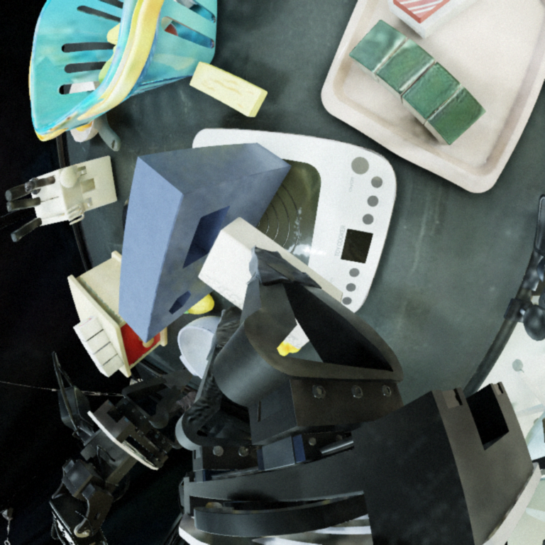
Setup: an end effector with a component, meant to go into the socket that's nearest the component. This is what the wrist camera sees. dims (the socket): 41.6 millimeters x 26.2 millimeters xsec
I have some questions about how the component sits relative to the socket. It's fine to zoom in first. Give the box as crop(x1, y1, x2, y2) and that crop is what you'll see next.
crop(140, 170, 270, 300)
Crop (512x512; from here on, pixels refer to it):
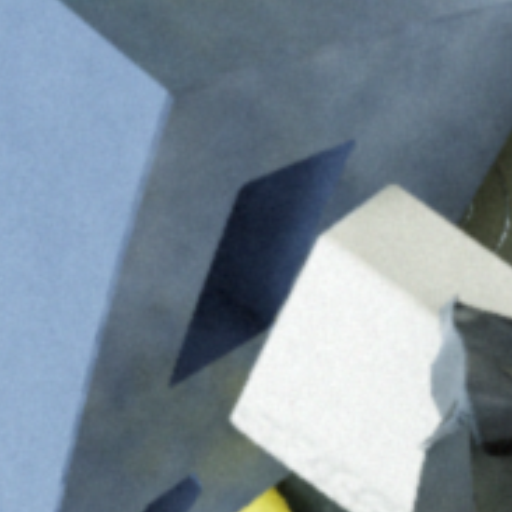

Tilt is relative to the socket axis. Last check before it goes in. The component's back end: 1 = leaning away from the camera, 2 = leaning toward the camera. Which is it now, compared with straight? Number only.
1

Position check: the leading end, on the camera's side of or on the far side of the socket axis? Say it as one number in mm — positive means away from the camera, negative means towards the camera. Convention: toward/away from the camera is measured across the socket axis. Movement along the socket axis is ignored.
-10

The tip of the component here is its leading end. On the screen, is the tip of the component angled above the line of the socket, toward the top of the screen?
No

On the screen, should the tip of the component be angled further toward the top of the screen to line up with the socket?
Yes
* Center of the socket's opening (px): [257, 265]
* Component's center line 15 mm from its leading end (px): [392, 365]
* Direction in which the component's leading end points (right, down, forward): [-0.81, -0.59, -0.02]
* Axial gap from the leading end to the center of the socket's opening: 13 mm
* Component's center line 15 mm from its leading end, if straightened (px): [385, 370]
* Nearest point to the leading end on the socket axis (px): [320, 320]
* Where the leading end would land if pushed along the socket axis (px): [240, 245]
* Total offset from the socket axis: 10 mm
